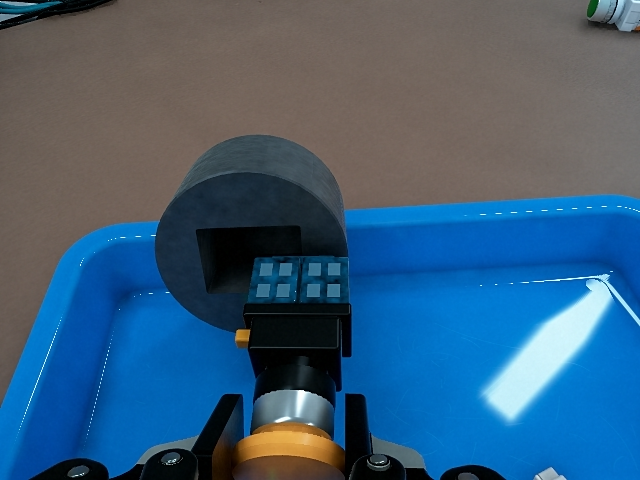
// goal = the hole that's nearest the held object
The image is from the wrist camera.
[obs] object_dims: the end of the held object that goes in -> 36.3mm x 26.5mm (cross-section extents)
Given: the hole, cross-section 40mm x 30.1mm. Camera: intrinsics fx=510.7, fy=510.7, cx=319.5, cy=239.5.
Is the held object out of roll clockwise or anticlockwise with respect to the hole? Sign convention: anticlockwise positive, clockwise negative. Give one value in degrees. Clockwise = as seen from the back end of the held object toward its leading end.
0

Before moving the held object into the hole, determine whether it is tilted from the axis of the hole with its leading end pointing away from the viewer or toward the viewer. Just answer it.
toward

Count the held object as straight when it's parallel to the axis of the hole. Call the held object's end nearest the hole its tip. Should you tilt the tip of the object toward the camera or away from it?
away

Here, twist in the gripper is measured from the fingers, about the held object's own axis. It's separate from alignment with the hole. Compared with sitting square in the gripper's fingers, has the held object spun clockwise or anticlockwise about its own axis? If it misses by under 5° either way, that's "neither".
neither

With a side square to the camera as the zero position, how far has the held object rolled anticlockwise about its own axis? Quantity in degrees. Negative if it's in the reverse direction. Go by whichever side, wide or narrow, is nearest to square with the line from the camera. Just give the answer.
7
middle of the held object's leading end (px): (304, 269)
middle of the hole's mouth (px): (251, 260)
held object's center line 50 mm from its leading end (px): (295, 387)
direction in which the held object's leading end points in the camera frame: [0.04, -0.72, 0.69]
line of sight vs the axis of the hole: 32°
